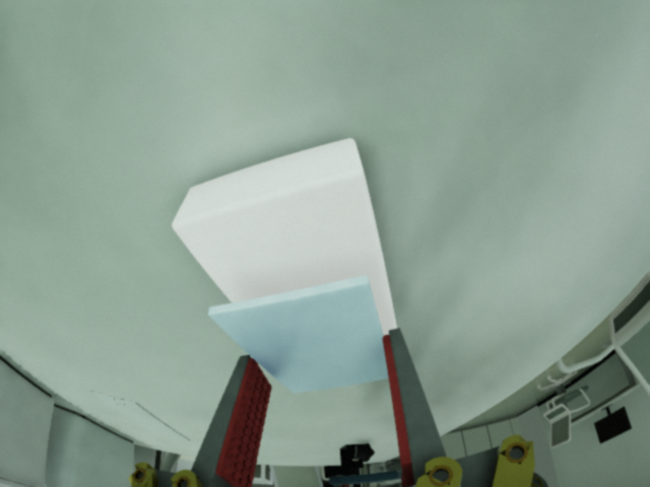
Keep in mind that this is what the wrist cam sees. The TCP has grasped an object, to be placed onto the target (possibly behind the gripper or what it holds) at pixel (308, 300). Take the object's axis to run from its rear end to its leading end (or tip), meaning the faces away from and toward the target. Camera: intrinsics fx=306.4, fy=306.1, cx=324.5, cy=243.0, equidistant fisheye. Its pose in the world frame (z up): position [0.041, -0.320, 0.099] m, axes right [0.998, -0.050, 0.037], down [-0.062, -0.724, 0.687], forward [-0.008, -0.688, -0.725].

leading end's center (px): (318, 348)
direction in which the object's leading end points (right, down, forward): [-0.06, -0.69, 0.73]
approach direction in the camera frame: [-0.04, -0.69, 0.73]
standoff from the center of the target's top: 14 mm
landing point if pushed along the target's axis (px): (318, 320)

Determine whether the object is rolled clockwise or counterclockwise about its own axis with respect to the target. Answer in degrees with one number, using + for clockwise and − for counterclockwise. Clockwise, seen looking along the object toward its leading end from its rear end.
0.3

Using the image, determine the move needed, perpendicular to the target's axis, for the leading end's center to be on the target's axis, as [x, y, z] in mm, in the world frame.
[-2.7, 16.4, 0.0]

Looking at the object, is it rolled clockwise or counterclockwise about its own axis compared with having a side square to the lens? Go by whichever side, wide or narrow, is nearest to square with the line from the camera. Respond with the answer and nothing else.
counterclockwise

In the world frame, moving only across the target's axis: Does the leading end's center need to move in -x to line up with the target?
yes

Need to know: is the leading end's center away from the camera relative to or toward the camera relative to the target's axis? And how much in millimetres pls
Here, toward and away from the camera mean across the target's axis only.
away, 16 mm

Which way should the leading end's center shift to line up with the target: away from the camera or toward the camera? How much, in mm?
toward, 16 mm

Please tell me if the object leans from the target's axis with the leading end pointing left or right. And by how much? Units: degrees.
left, 1.1°

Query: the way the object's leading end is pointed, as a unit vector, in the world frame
[-0.02, 0.00, -1.00]
